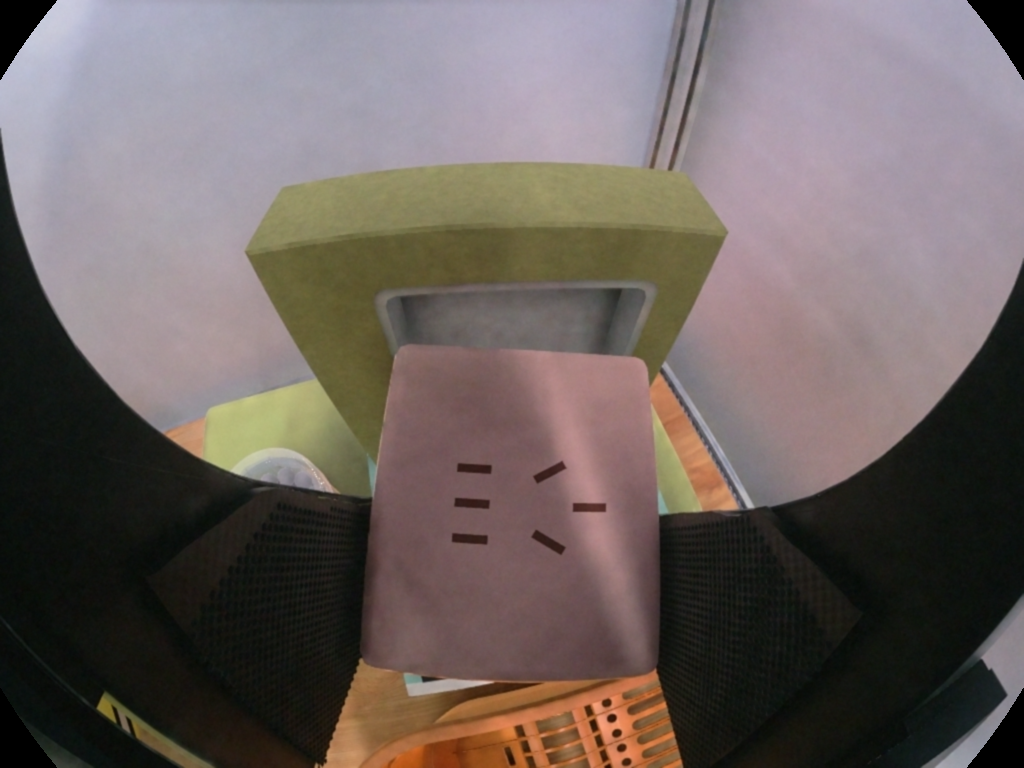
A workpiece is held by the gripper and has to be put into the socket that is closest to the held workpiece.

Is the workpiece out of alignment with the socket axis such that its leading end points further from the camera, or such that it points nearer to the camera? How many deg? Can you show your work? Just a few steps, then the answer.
If it were straight, the workpiece would be seen about 59° from end-on
It's seen about 66° from end-on
Its rear end leans 66 - 59 = 7° further from the camera, so its leading end points nearer to the camera
Answer: Nearer, 7°
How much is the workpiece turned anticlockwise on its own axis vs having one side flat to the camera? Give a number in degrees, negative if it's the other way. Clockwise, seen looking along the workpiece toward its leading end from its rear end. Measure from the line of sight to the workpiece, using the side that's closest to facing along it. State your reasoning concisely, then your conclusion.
Across its leading end, its midline runs from [417, 389] to [615, 400]
Square to the camera, that would run from [417, 391] to [616, 398]
So it's rolled about 2° clockwise
Answer: -2
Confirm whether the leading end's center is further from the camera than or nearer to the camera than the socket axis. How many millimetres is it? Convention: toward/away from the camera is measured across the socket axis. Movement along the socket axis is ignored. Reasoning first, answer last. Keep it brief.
Leading end at [517, 395], socket at [515, 366]
Gap along the axis ≈ 7.7 mm
Pushed straight in, it lands at [515, 373]
Its miss has a component of 7.0 px further from the camera
Scale that way ≈ 1.92 px/mm
Offset = 7.0 / 1.92 = 3.6 mm
Answer: Further, 3.6 mm
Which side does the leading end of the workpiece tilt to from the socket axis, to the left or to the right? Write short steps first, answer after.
Leading end at [517, 395]
50 mm back along its center line: [510, 573]
If it were straight, that would be at [534, 572]
The difference has a component of 25.0 px to the left
At about 4.04 px/mm, that's 25.0 / 4.04 = 6.2 mm
Its rear end leans asin(6.2 / 50) = 7° that way, so its leading end points to the right
Answer: Right
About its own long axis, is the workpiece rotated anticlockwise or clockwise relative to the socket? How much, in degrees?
Clockwise, 1°
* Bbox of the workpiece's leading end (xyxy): [397, 339, 647, 430]
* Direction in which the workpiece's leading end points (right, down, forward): [0.04, -0.90, 0.43]
